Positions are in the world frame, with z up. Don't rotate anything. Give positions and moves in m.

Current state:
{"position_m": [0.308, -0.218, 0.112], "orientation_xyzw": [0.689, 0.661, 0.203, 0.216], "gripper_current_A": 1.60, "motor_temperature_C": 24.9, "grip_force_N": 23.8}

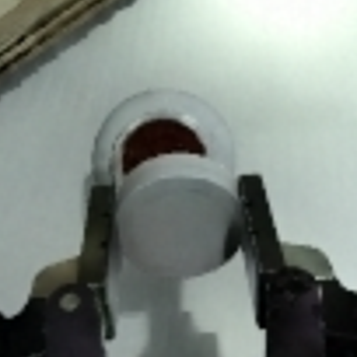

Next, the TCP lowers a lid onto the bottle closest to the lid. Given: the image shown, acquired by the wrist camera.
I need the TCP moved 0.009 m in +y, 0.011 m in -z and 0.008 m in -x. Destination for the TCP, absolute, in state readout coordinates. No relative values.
[0.300, -0.209, 0.101]

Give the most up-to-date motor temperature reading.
24.9 C
